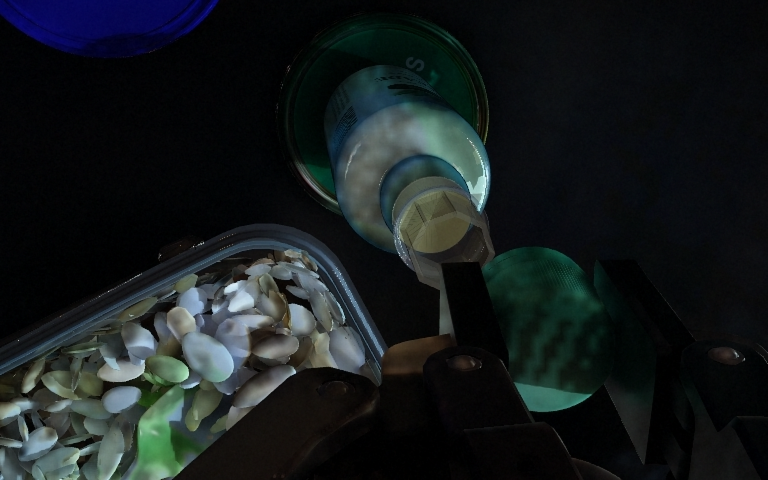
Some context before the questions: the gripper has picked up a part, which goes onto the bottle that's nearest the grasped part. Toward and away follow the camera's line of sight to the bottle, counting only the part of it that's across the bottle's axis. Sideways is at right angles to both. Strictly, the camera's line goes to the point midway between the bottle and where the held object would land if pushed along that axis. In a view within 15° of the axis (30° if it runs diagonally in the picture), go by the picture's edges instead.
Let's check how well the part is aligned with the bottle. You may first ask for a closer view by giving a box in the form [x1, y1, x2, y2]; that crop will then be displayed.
[350, 100, 640, 390]
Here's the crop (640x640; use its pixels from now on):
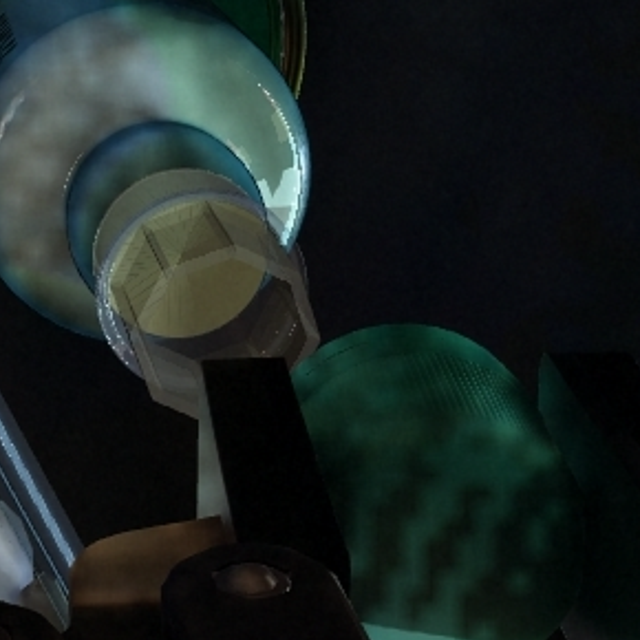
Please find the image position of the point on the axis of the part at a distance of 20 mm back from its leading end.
[437, 555]
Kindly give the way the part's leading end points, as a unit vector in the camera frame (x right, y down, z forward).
[-0.03, -0.36, 0.93]
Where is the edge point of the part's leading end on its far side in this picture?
[455, 554]
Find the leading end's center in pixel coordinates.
[393, 450]
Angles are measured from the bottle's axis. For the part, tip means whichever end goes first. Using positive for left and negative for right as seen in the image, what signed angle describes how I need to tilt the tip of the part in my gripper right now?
5°
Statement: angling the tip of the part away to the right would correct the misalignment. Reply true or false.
false
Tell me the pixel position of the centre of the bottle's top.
[225, 337]
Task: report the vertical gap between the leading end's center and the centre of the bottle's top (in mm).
34.9 mm
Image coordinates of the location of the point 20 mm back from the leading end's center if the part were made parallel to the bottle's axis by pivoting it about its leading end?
[457, 546]
